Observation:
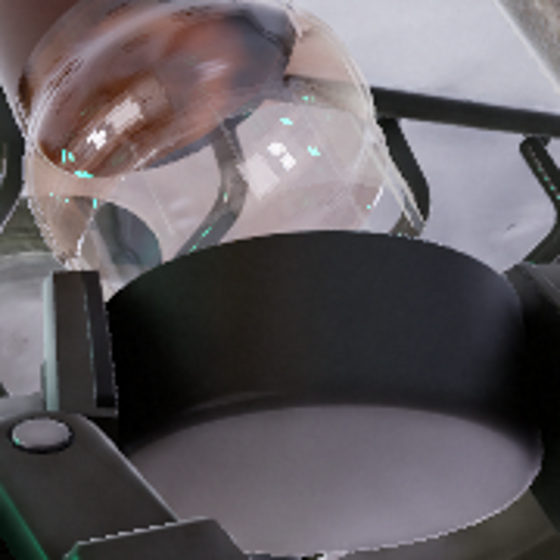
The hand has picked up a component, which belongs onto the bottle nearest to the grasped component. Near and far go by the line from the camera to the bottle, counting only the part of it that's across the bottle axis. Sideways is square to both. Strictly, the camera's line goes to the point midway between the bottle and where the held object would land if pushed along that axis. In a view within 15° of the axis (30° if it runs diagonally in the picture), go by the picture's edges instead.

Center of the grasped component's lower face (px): (302, 335)
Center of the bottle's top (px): (267, 288)
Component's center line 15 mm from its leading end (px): (312, 455)
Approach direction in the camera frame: [-0.32, -0.76, 0.57]
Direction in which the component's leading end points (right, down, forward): [0.00, -0.87, 0.50]
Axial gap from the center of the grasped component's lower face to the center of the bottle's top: 13.2 mm
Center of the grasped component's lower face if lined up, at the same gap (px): (309, 371)
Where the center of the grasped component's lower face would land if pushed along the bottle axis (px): (259, 250)
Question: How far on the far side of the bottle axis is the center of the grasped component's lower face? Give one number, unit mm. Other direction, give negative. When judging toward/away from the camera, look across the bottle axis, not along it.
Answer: -9.2
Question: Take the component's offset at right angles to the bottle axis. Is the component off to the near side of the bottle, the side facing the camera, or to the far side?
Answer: near
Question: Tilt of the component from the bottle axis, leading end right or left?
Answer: Right
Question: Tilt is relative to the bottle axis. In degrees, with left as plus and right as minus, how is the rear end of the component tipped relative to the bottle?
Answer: +20°
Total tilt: 20 degrees
